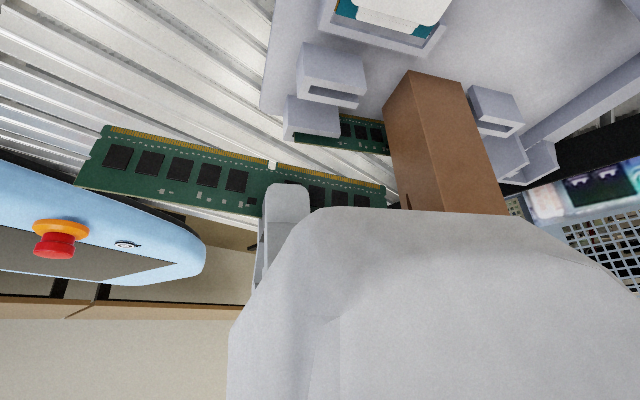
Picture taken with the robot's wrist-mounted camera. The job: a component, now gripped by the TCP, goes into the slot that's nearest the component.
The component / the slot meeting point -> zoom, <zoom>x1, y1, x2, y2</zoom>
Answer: <zoom>100, 70, 430, 400</zoom>
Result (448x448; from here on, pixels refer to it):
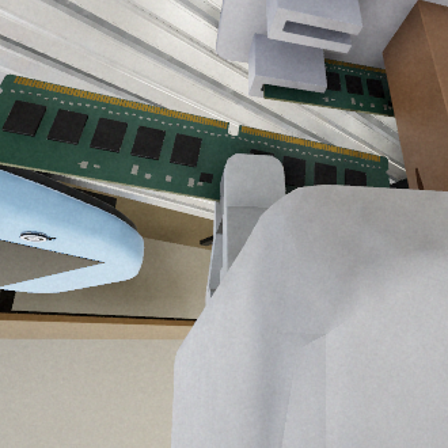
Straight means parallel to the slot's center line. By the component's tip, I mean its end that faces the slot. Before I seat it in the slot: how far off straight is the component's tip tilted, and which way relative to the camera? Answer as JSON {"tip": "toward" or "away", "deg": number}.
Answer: {"tip": "toward", "deg": 3}
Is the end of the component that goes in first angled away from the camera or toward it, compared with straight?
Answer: toward
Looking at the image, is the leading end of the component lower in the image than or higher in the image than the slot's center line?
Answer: Higher
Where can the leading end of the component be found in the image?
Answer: x=389, y=192
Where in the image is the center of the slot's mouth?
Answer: x=423, y=203
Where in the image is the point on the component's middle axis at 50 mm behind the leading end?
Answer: x=260, y=167
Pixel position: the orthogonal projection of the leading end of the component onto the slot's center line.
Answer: x=388, y=201
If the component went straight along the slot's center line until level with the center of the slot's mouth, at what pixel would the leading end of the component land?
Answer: x=425, y=195
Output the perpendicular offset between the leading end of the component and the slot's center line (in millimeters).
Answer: 3.2 mm
